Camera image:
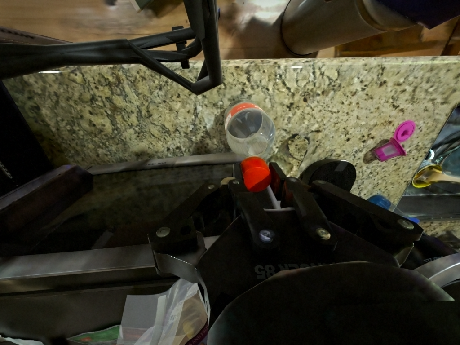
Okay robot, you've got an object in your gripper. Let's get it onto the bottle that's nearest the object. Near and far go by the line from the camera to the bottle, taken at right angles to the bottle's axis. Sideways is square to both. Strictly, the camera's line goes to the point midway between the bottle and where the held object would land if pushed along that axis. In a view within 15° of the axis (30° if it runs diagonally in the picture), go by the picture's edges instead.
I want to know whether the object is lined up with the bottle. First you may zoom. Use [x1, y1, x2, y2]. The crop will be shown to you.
[210, 90, 310, 190]
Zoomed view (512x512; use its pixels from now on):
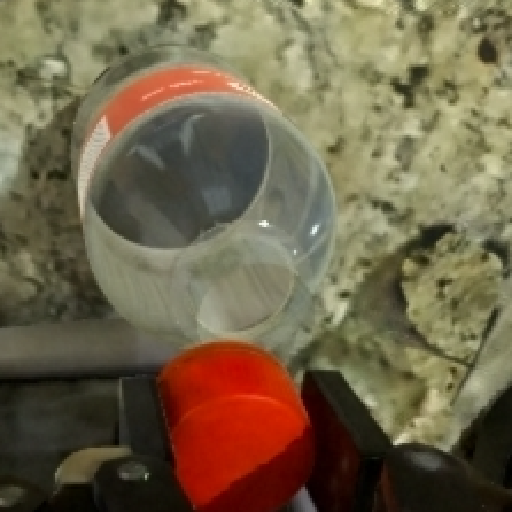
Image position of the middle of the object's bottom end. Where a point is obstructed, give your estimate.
(221, 408)
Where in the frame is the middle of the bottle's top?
(242, 292)
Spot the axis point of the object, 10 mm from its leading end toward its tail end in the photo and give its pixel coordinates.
(229, 434)
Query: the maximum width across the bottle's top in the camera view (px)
146
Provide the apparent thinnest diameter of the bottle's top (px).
130
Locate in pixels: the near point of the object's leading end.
(193, 347)
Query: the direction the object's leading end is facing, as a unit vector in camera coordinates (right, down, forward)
[-0.04, -0.52, 0.86]
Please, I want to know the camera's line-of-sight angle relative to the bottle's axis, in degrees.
24
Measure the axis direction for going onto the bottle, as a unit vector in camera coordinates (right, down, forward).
[-0.04, -0.49, 0.87]
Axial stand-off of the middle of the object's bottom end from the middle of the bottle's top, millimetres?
35 mm
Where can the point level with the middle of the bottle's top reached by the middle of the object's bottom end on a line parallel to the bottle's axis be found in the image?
(197, 338)
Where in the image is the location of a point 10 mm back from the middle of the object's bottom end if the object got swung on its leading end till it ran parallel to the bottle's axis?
(229, 432)
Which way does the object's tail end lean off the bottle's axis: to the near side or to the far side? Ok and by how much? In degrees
2° to the far side
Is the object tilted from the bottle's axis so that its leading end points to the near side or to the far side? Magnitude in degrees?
2° to the near side
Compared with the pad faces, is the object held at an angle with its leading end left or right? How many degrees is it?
0°
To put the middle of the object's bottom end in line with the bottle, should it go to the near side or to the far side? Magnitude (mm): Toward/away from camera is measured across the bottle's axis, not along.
6 mm to the near side
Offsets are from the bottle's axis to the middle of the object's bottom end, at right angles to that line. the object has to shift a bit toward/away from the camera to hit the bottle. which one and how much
toward, 6 mm
